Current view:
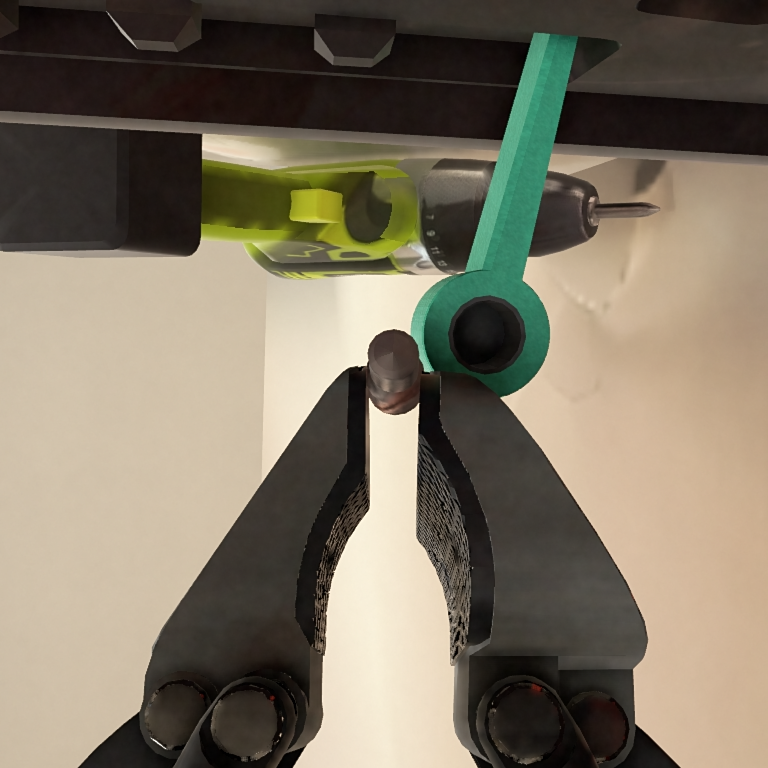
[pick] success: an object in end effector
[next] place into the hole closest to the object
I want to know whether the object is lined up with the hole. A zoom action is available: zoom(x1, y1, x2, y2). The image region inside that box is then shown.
zoom(180, 190, 540, 550)
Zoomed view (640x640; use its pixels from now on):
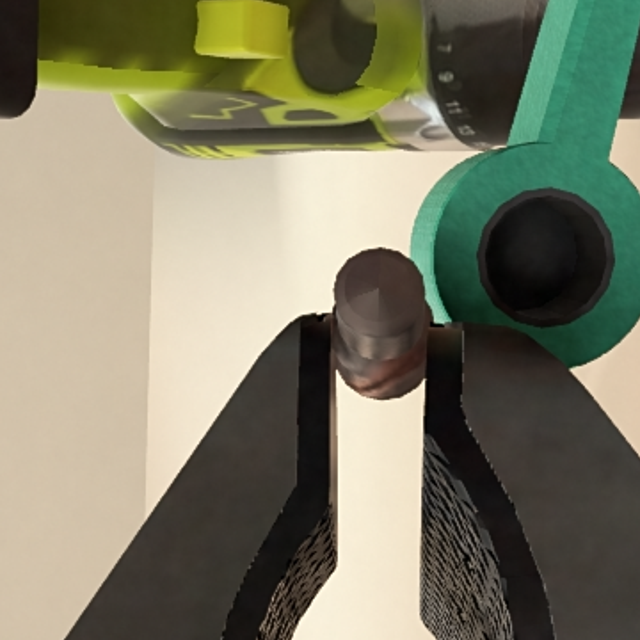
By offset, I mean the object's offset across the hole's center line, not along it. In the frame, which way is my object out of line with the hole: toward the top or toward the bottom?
bottom
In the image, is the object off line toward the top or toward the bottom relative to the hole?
Toward the bottom
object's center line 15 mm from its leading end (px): (380, 307)
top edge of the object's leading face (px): (384, 305)
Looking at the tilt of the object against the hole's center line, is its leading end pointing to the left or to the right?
right
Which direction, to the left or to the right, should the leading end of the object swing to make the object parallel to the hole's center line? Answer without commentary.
left
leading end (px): (383, 354)
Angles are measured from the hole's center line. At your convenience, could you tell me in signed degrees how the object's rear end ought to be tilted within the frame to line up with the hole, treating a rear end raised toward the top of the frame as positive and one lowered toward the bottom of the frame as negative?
-20°
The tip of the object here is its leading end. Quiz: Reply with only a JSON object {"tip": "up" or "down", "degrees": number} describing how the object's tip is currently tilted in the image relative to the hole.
{"tip": "down", "degrees": 20}
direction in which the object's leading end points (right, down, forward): [0.03, 0.25, 0.97]
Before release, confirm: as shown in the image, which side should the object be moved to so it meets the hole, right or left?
Right
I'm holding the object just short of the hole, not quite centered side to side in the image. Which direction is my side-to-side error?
Leftward.
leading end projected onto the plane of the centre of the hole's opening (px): (381, 352)
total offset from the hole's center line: 17.1 mm
